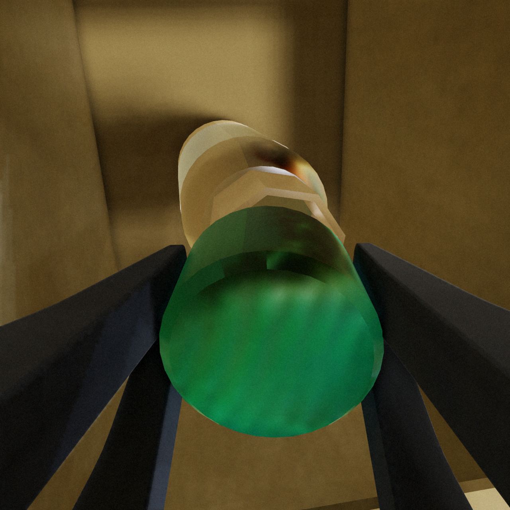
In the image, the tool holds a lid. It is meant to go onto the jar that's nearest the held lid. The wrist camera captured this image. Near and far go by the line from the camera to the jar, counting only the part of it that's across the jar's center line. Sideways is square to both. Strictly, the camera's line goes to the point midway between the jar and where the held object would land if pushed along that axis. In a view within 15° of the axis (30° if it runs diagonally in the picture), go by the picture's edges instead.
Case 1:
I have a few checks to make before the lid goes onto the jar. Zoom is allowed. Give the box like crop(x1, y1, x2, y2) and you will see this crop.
crop(150, 120, 450, 420)
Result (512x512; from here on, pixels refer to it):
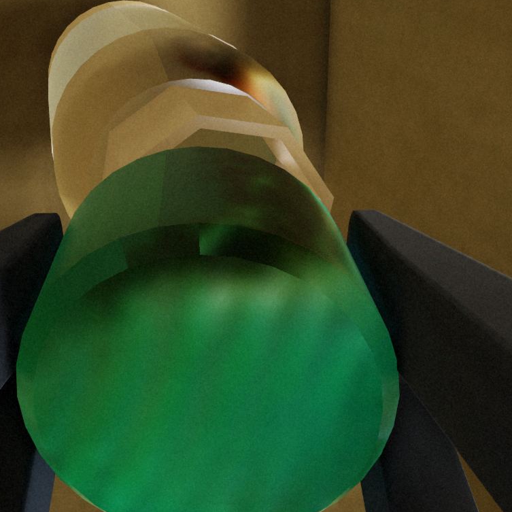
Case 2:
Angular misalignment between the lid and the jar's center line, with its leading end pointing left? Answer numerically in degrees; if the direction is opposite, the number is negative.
-10
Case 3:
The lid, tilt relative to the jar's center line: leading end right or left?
Right
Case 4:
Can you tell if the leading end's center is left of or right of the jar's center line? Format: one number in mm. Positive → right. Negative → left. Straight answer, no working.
-4.8
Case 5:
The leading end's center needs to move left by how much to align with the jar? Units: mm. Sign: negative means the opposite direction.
-4.8
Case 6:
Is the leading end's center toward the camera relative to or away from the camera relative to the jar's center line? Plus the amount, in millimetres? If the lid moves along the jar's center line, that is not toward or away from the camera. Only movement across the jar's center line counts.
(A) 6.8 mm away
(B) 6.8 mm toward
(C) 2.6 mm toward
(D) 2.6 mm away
D
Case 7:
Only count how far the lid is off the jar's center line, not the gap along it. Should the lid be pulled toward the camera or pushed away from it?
pulled
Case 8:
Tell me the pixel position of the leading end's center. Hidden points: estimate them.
(203, 284)
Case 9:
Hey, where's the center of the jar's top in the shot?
(222, 228)
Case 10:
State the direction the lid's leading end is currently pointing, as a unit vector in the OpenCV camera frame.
[0.04, -0.38, 0.93]
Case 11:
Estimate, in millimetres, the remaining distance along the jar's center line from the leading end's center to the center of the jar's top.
5.3 mm
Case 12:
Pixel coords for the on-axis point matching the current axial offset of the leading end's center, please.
(232, 245)
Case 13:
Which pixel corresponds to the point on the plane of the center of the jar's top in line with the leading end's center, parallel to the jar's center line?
(194, 264)
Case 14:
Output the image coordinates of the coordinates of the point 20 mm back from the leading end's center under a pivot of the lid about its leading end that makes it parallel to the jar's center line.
(246, 385)
